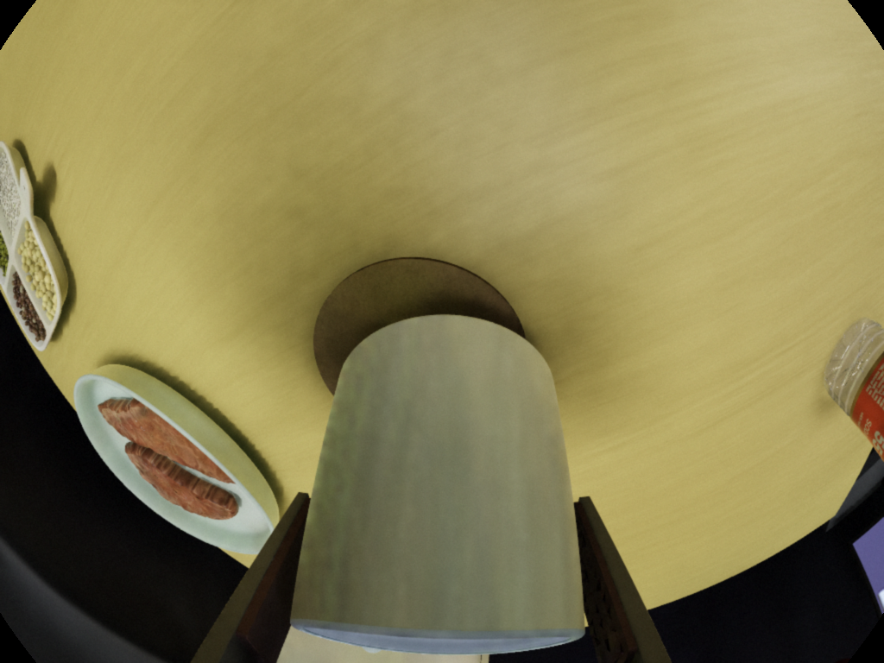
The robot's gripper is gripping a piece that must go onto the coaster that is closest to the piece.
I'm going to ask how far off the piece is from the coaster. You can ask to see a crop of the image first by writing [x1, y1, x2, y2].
[100, 113, 650, 663]
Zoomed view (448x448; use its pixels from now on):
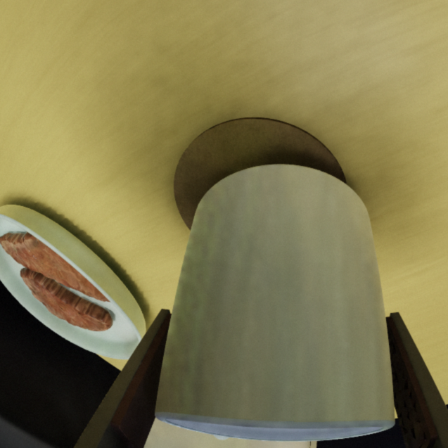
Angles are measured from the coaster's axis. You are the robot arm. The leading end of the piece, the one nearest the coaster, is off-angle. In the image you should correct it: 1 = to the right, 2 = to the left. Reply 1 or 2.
1
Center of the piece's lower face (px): (281, 235)
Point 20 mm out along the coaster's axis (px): (252, 228)
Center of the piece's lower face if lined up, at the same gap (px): (251, 232)
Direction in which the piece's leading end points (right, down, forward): [0.03, -0.59, 0.81]
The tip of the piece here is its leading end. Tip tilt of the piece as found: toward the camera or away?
As found, the tip is tilted 5.7° toward the camera.
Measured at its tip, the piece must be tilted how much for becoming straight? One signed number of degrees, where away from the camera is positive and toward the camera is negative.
+5.7°
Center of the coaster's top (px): (258, 205)
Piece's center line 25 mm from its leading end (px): (280, 278)
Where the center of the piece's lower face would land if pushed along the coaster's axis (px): (285, 208)
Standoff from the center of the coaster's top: 23.3 mm
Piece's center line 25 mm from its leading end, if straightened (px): (277, 274)
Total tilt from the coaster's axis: 7.0°
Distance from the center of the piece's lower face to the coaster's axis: 15.1 mm
